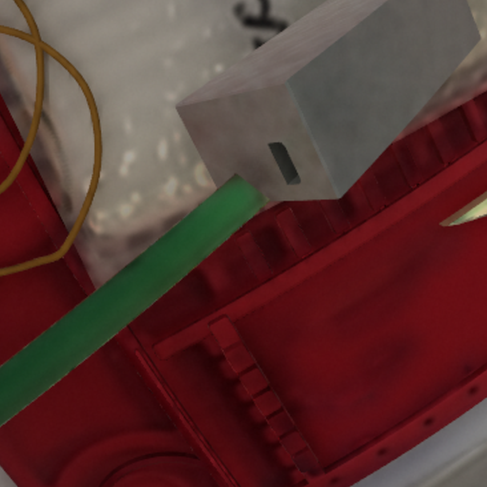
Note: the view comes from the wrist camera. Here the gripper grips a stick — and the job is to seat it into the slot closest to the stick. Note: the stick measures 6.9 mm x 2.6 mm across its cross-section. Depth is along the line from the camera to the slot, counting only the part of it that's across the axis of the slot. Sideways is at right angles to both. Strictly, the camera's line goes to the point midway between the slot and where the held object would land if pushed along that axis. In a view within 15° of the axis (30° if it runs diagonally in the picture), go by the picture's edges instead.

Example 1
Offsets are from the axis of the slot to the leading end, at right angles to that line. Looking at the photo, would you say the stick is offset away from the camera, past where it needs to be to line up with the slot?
Yes
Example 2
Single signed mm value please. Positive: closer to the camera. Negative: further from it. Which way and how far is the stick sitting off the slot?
-6.0
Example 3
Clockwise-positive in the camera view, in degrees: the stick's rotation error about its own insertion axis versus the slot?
-24.0°
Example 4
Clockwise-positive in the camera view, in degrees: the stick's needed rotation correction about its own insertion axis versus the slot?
24.0°
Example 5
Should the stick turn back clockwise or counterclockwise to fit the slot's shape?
clockwise
